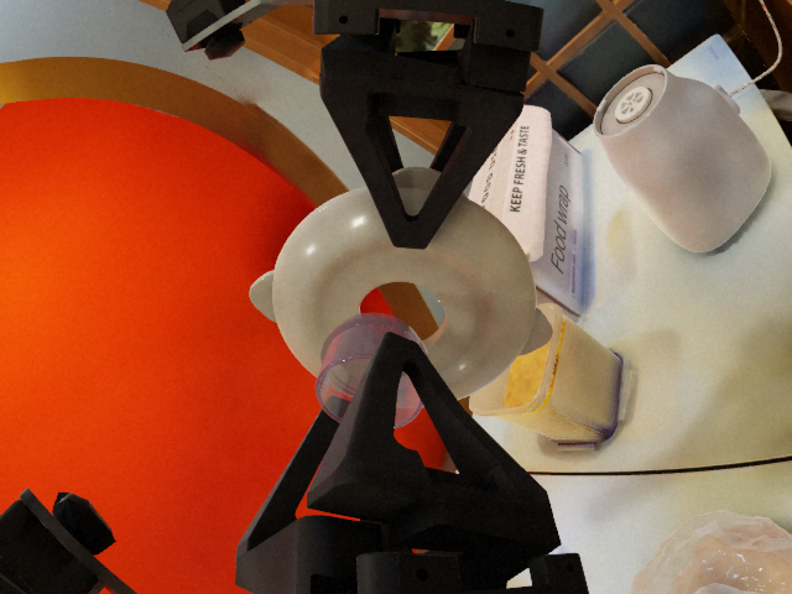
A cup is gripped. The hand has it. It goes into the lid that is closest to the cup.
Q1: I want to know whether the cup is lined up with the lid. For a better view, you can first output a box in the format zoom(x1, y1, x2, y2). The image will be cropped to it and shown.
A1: zoom(190, 60, 630, 500)
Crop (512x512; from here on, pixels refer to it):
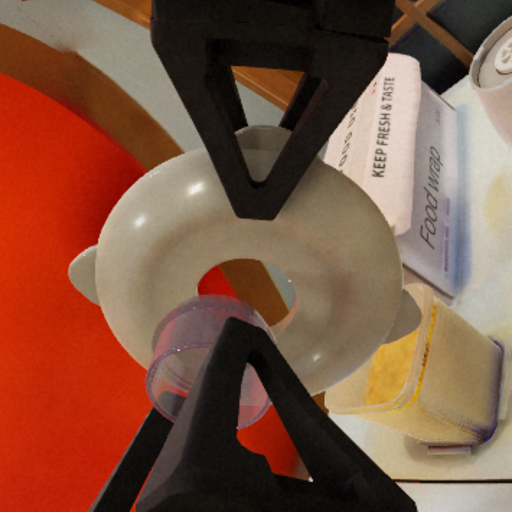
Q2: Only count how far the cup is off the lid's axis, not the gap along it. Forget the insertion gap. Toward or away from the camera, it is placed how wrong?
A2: Too much toward the camera
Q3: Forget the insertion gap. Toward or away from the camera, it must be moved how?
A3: Away from the camera
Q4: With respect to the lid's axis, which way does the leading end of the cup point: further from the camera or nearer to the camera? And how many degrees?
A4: Further, 1.2°
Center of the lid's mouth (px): (244, 310)
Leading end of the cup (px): (216, 337)
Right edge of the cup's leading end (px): (268, 344)
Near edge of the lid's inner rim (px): (259, 214)
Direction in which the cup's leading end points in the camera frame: [0.06, -0.53, 0.85]
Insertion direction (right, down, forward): [0.07, -0.54, 0.84]
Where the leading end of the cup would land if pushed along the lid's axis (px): (222, 300)
